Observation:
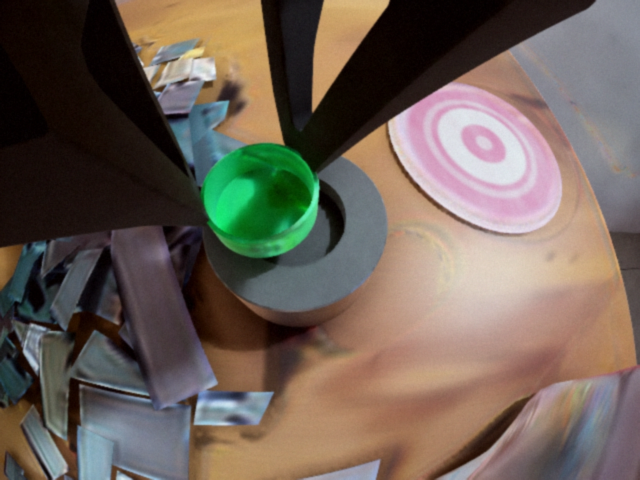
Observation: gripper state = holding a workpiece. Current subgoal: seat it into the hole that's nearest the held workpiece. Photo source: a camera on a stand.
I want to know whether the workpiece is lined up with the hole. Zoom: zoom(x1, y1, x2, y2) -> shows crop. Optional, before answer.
zoom(140, 110, 380, 350)
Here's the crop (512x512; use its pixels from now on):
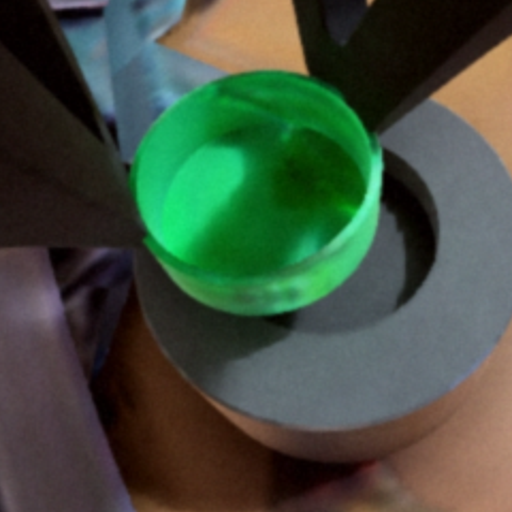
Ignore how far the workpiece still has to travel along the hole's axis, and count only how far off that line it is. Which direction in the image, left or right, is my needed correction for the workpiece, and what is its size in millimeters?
Right, 8 mm
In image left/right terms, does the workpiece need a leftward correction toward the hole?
No
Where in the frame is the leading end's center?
(264, 211)
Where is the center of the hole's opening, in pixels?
(326, 226)
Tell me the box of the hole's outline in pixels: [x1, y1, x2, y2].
[216, 136, 439, 333]
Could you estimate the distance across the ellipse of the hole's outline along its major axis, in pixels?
224 px
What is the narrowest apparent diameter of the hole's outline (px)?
196 px
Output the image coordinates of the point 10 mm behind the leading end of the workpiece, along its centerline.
(252, 168)
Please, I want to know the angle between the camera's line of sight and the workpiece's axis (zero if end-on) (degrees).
31 degrees
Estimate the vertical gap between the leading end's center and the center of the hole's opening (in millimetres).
7 mm
